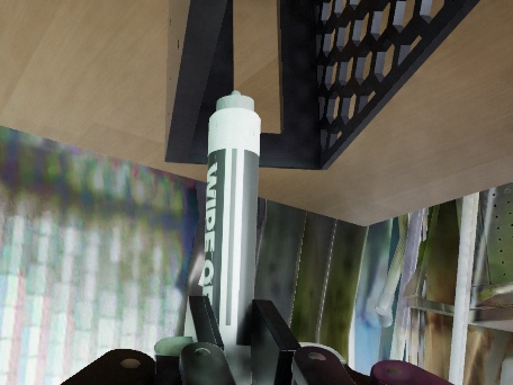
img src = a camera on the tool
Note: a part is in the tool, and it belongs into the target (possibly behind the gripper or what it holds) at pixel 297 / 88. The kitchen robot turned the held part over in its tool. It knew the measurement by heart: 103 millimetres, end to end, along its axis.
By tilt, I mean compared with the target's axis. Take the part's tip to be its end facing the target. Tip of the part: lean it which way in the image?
Left

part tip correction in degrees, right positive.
-3

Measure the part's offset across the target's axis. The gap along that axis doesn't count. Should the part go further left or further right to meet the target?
right

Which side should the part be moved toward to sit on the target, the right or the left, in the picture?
right

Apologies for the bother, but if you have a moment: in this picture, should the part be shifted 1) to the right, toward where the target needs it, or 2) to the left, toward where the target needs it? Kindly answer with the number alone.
1

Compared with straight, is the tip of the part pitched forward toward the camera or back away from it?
The tip is pitched forward toward the camera.

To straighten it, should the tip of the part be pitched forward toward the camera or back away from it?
The tip should be pitched back away from the camera.

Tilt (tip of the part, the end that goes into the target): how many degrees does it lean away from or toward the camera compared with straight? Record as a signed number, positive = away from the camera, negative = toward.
-9°

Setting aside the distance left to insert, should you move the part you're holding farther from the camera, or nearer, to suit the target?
Farther

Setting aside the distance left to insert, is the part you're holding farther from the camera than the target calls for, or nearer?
Nearer

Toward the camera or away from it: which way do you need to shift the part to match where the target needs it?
Away
